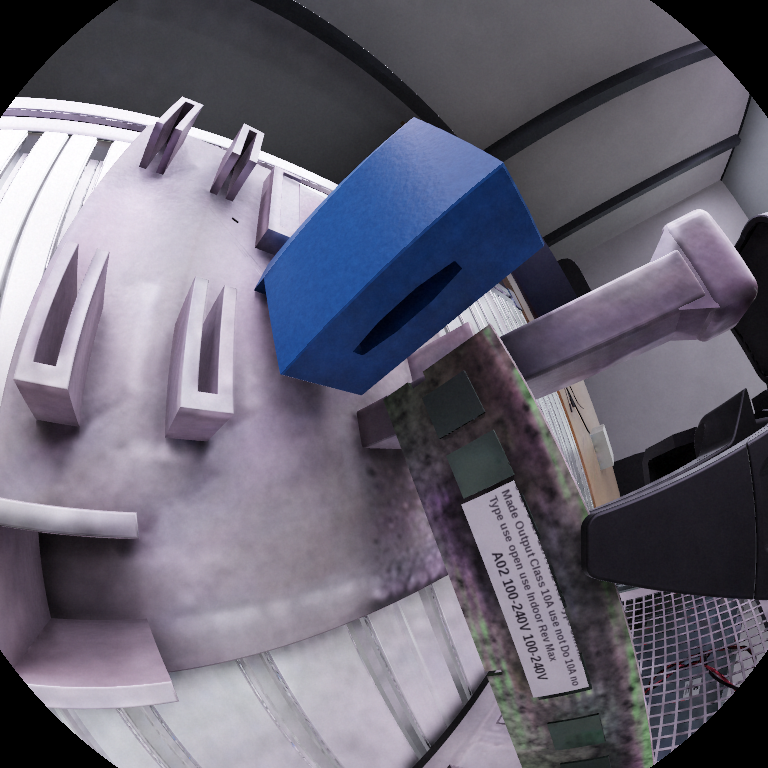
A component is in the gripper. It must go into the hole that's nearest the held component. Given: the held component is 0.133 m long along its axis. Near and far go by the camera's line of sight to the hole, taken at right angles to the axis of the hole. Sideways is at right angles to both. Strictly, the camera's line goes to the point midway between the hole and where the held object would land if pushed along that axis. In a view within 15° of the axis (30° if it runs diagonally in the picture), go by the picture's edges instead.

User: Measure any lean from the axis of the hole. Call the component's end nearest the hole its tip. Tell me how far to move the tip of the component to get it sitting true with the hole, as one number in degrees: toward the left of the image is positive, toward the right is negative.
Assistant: 3°

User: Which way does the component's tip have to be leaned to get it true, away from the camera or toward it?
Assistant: Away
